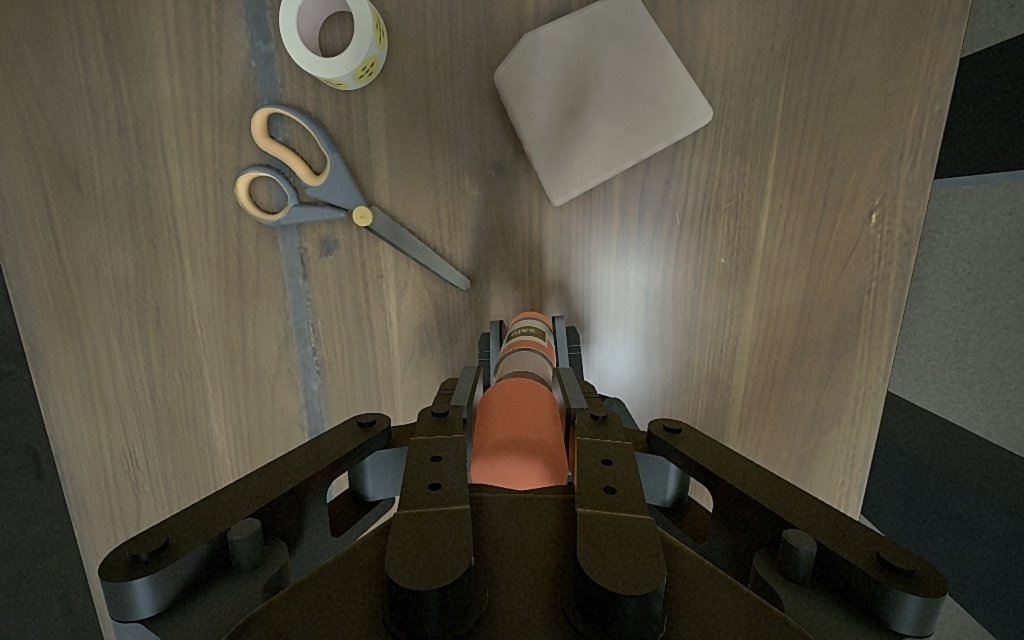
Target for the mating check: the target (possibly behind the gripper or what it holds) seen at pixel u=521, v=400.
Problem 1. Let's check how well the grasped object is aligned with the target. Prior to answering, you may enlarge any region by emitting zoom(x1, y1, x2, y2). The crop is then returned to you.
zoom(440, 310, 650, 520)
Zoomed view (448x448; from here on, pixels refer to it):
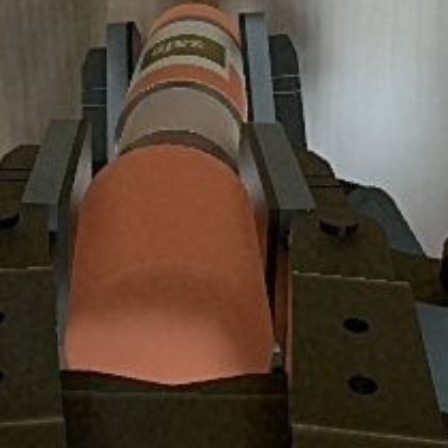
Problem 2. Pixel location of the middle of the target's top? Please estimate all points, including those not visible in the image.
x=174, y=193
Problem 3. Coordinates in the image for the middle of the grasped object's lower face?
x=166, y=220
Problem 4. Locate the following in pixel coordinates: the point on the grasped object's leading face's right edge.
x=252, y=228
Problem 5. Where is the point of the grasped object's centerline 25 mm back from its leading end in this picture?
x=168, y=331
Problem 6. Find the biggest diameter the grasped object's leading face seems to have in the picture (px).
174 px
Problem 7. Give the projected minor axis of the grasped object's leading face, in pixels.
147 px
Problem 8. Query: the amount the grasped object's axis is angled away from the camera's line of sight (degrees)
34°
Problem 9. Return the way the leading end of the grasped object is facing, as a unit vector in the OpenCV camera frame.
[0.00, -0.37, 0.93]
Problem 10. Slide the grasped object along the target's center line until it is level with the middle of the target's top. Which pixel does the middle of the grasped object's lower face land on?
x=172, y=176
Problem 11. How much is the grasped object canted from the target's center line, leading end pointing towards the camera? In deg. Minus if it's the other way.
8
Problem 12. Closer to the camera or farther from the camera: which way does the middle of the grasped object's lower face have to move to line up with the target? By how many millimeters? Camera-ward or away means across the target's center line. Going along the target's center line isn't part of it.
farther, 3 mm
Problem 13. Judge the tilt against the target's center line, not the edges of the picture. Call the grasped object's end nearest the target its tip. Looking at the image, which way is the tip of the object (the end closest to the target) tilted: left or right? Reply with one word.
left
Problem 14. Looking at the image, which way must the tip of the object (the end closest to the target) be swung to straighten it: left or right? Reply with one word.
right
